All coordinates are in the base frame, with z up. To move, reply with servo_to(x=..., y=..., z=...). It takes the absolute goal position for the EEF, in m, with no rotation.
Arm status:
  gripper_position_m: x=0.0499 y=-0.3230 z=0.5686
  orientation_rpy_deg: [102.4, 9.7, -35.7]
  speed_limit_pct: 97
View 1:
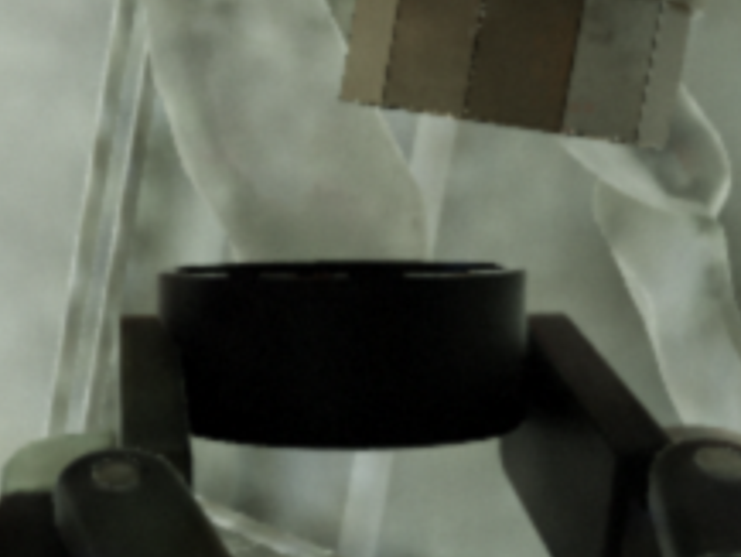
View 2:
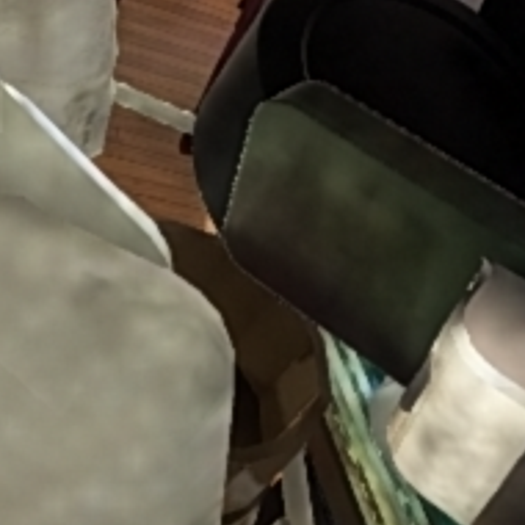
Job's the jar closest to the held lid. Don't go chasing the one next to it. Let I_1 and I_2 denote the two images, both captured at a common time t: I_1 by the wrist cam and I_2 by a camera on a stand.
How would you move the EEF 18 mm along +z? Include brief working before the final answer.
Now at x=0.0499 y=-0.3230 z=0.5686
Move by x=0.0000 y=0.0000 z=0.0180
x: 0.0499 + 0.0000 = 0.0499
y: -0.3230 + 0.0000 = -0.3230
z: 0.5686 + 0.0180 = 0.5866
Answer: servo_to(x=0.0499, y=-0.3230, z=0.5866)
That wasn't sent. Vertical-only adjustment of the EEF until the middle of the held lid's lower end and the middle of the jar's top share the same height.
servo_to(x=0.0499, y=-0.3230, z=0.5483)
